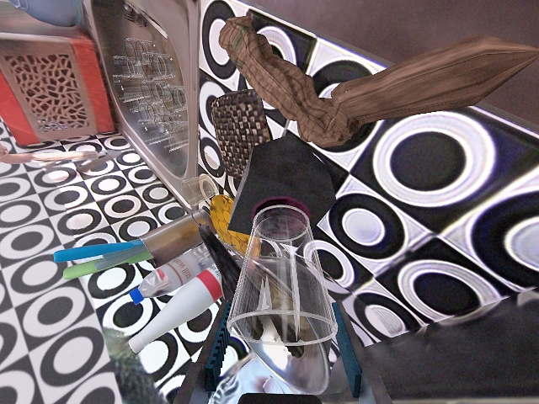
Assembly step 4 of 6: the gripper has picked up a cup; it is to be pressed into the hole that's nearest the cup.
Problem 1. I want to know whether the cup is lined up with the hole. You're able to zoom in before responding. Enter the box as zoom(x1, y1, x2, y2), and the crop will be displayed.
zoom(110, 120, 380, 390)
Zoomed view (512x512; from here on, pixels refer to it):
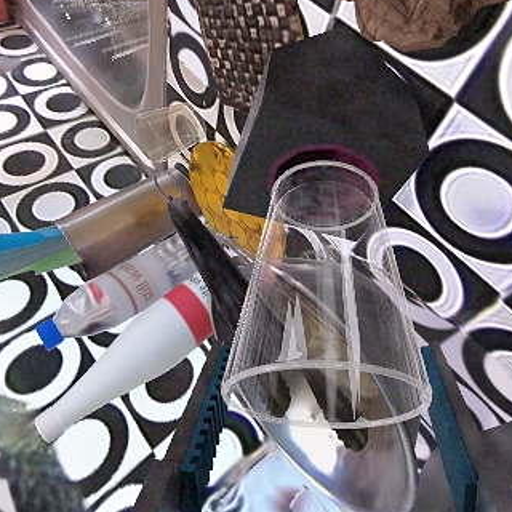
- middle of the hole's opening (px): [323, 185]
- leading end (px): [324, 197]
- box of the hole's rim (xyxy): [273, 149, 373, 215]
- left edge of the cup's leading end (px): [271, 197]
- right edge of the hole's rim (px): [374, 185]
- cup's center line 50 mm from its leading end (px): [324, 293]
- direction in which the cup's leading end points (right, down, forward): [0.04, -0.70, 0.71]
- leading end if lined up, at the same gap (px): [323, 229]
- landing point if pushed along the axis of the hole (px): [324, 152]
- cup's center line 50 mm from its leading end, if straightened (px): [324, 293]
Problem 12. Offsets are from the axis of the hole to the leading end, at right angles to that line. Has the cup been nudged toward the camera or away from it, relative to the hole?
Toward it
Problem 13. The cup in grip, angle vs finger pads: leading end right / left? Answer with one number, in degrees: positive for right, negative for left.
1
